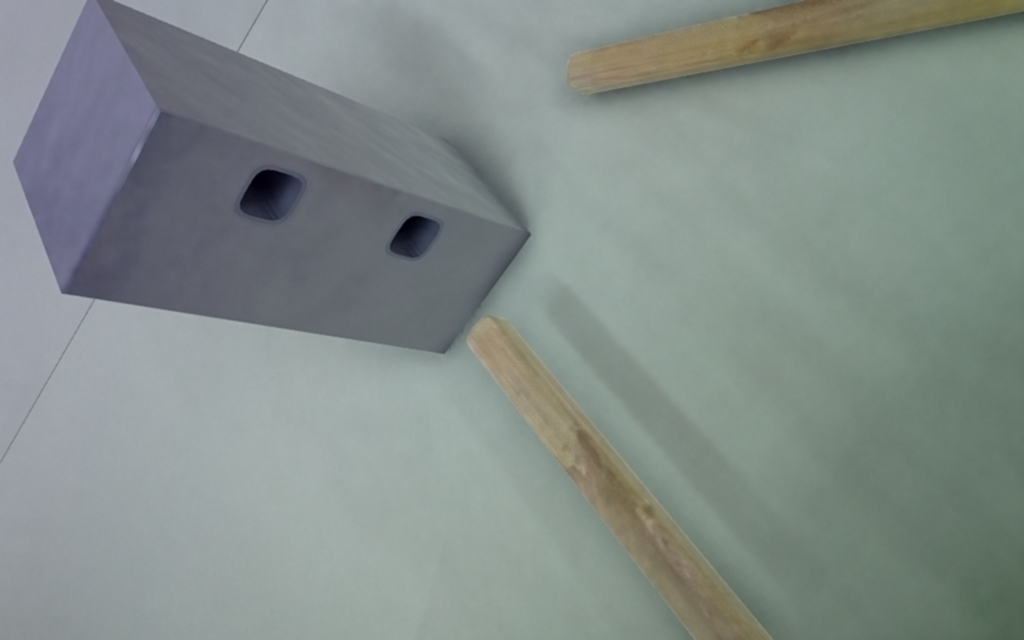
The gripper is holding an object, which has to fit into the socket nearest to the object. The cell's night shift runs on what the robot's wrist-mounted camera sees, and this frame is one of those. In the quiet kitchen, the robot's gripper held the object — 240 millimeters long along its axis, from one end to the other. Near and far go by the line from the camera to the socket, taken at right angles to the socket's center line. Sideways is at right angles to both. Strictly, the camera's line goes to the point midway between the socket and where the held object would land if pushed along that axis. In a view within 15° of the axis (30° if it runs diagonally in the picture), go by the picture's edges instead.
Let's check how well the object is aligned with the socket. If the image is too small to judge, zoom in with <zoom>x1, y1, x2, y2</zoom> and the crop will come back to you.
<zoom>300, 170, 570, 440</zoom>
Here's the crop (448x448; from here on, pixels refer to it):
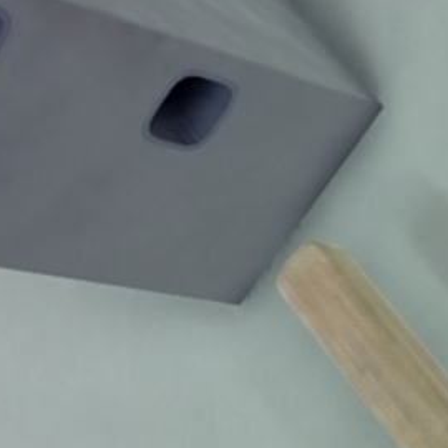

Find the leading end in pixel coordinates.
(304, 261)

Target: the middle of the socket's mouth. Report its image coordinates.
(190, 111)

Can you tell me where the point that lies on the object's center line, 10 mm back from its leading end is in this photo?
(352, 321)

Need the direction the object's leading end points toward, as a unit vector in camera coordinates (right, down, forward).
[-0.53, -0.64, 0.56]

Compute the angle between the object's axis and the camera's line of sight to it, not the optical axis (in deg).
55°

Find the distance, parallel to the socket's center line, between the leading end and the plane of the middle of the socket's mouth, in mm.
23.4 mm

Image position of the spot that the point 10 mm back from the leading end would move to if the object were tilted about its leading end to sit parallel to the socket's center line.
(351, 322)

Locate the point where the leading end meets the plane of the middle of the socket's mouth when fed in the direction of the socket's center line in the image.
(206, 133)

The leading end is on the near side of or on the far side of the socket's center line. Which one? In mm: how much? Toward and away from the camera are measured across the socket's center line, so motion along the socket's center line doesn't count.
Far side, 4.8 mm

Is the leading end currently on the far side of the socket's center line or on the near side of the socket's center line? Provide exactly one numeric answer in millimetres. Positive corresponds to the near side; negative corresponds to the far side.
-4.8

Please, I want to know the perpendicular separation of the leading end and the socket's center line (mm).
4.8 mm
